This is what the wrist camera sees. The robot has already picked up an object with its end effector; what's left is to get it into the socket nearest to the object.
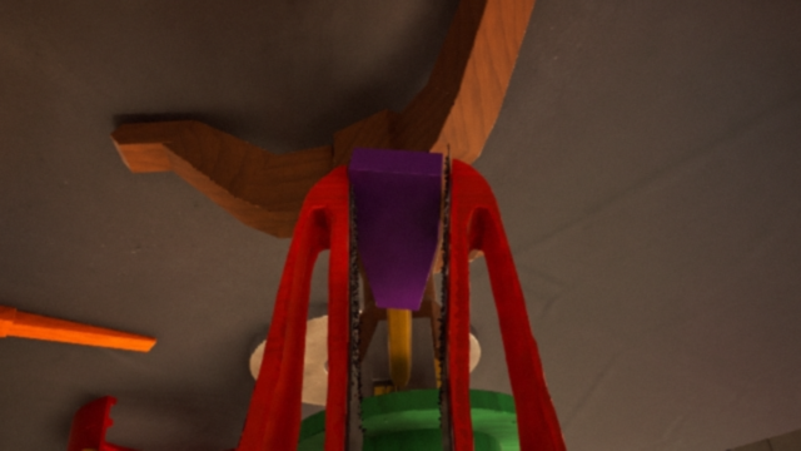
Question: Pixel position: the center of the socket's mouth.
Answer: (385, 390)
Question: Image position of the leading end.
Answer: (400, 379)
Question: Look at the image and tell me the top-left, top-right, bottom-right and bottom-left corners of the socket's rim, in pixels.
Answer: (373, 380), (396, 378), (397, 400), (374, 402)
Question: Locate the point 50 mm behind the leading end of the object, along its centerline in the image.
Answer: (398, 250)
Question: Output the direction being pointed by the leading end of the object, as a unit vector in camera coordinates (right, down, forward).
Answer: [0.01, 0.68, 0.74]
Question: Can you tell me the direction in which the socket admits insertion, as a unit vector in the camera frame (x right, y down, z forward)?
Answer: [-0.01, 0.57, 0.82]
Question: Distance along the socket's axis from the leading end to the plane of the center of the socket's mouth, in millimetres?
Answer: 2.5 mm
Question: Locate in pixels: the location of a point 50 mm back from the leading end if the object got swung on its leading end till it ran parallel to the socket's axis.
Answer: (402, 278)
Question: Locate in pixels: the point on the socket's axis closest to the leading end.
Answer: (385, 386)
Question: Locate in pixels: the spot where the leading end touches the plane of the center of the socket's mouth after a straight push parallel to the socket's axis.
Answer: (400, 382)
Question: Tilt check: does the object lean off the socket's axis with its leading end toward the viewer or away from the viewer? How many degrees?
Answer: toward, 8°
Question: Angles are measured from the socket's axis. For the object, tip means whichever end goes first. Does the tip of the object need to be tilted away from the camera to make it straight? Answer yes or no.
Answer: yes
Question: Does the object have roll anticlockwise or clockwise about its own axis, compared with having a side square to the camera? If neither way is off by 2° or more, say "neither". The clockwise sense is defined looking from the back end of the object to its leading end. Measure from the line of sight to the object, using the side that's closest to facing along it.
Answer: clockwise
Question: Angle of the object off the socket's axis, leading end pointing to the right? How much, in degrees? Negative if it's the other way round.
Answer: +1
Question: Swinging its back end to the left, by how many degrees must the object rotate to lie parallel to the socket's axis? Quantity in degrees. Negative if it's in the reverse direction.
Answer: -1
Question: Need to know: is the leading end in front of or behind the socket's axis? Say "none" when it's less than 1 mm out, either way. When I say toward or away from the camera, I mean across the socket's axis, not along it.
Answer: behind
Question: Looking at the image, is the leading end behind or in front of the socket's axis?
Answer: behind
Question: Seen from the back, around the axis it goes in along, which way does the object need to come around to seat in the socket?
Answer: Counterclockwise
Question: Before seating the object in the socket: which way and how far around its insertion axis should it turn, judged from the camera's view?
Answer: counterclockwise 11°
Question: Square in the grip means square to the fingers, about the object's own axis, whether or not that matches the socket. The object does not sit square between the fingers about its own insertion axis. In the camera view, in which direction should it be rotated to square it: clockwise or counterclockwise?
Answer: Counterclockwise
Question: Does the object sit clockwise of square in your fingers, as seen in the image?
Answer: Yes
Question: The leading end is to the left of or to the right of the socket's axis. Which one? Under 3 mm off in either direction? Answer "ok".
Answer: right
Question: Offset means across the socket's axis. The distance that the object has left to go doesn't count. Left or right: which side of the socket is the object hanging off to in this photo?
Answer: right
